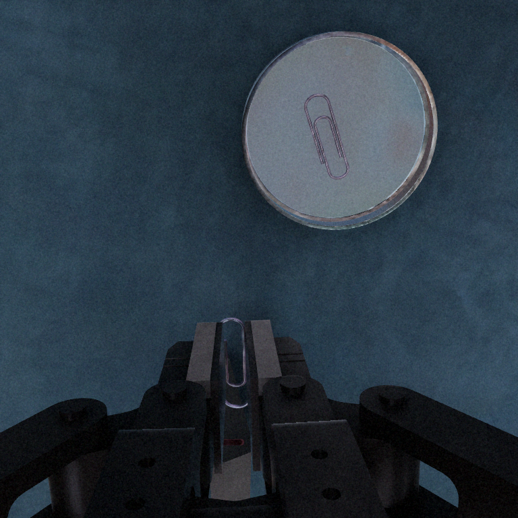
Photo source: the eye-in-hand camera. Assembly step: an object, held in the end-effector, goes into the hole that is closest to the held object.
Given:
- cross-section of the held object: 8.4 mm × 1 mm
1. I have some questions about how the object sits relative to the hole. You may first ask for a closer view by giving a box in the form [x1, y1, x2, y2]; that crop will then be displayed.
[140, 290, 300, 450]
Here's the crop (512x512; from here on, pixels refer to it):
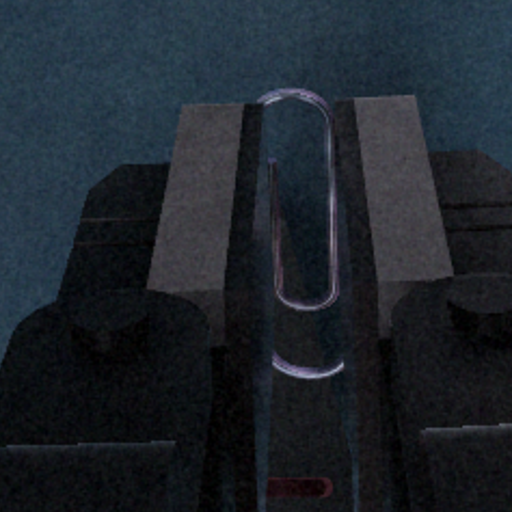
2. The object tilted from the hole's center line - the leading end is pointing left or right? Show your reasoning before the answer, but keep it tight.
Leading end at (309, 378)
20 mm back along its center line: (300, 179)
If it were straight, that would be at (313, 179)
The difference has a component of 12.8 px left
At about 11.88 px/mm, that's 12.8 / 11.88 = 1.1 mm
Its back end leans asin(1.1 / 20) = 3° that way, so its leading end points right
Answer: right
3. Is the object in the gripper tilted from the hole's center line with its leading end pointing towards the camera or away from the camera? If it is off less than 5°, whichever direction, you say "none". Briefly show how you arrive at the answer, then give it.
Leading end at (309, 378)
20 mm back along its center line: (300, 179)
If it were straight, that would be at (313, 179)
The difference has a component of 0.3 px towards the camera
At about 5.94 px/mm, that's 0.3 / 5.94 = 0.1 mm
Its back end leans asin(0.1 / 20) = 0° that way
Answer: none
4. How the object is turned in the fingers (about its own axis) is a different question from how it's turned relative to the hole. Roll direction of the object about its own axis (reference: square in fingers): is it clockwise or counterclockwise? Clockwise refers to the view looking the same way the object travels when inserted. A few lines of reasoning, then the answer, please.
Across its leading end, its midline runs from (272, 377) to (346, 379)
Square in the fingers, that would run from (272, 380) to (346, 376)
So it's rolled about 7° clockwise
Answer: clockwise
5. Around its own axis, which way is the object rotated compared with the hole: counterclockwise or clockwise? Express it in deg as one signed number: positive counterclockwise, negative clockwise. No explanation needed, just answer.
-7
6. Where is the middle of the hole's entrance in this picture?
(271, 487)
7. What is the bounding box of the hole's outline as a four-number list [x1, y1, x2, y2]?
[215, 478, 325, 496]
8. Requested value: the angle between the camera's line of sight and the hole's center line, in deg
52
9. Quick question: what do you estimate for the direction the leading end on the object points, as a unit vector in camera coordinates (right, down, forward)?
[0.02, 0.93, 0.37]
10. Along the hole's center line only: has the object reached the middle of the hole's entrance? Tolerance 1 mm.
no
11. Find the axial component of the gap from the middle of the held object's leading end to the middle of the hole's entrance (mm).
11.1
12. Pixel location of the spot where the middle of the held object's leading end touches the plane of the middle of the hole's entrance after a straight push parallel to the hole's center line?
(307, 482)
